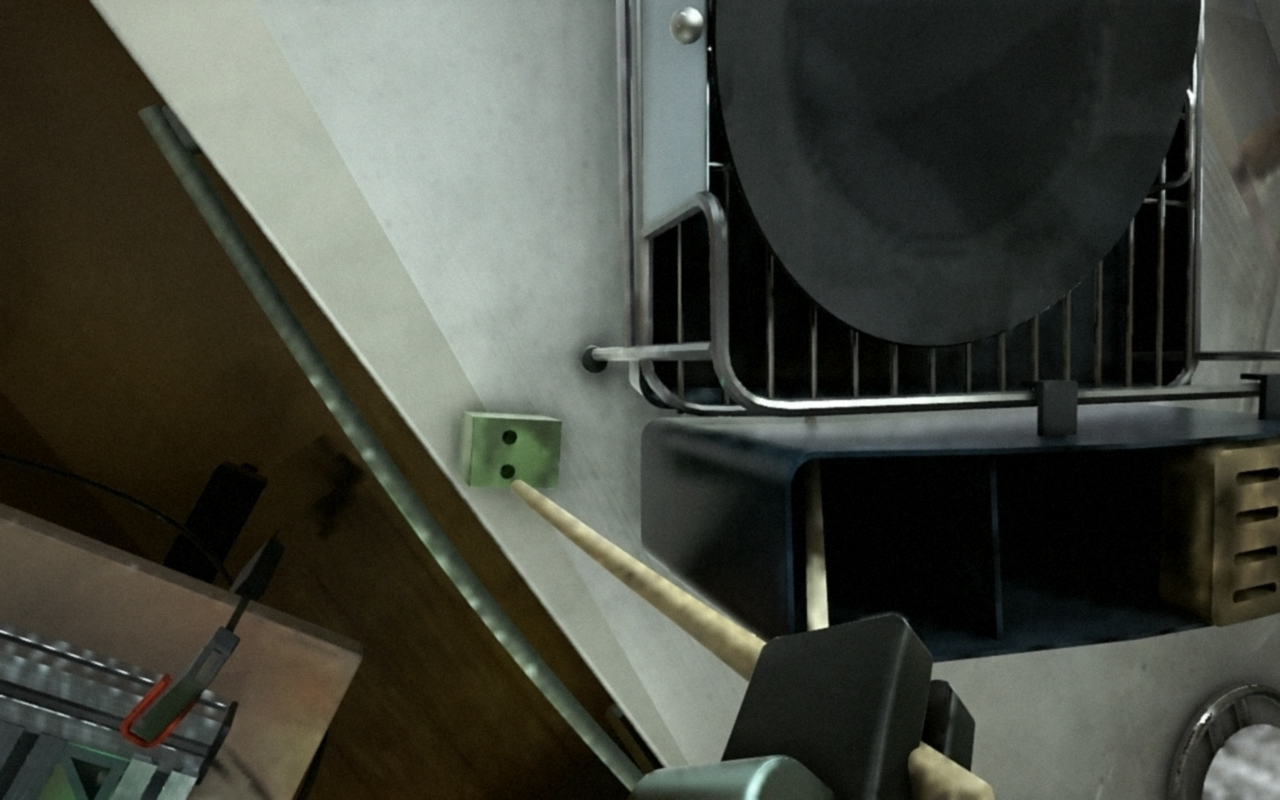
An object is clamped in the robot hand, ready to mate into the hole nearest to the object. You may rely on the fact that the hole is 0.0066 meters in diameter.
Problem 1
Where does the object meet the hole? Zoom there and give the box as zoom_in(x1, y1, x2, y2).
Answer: zoom_in(460, 430, 560, 530)
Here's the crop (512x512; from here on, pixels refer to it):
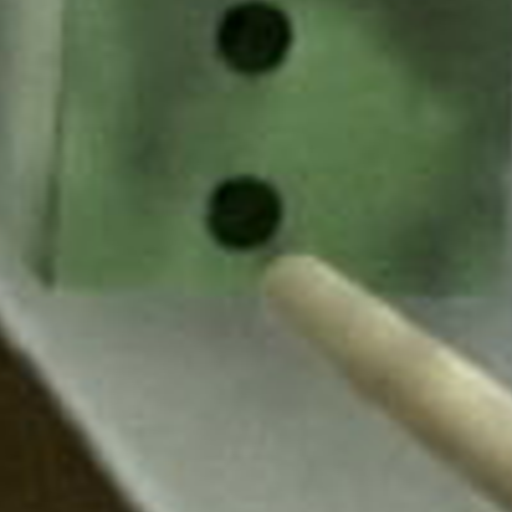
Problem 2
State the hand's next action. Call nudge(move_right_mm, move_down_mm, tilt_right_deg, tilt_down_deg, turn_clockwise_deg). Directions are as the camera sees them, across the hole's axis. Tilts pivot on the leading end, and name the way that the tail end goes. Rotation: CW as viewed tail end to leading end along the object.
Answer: nudge(3.9, 0.0, -1, 0, 0)
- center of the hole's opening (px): [243, 213]
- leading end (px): [293, 290]
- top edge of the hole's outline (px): [243, 174]
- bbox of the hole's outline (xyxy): [205, 175, 281, 250]
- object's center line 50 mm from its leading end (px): [441, 397]
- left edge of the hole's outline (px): [204, 214]
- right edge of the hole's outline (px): [282, 211]
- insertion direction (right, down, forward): [-0.33, -0.04, 0.94]
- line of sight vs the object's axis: 13 degrees
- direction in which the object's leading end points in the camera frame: [-0.34, -0.03, 0.94]
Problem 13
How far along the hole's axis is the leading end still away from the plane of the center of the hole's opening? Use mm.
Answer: Unclear when looking along the axis: roughly 32 to 68 mm. A look from the side would settle it.
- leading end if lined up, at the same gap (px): [344, 287]
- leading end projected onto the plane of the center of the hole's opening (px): [198, 215]
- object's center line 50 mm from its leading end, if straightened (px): [434, 401]
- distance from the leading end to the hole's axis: 4 mm
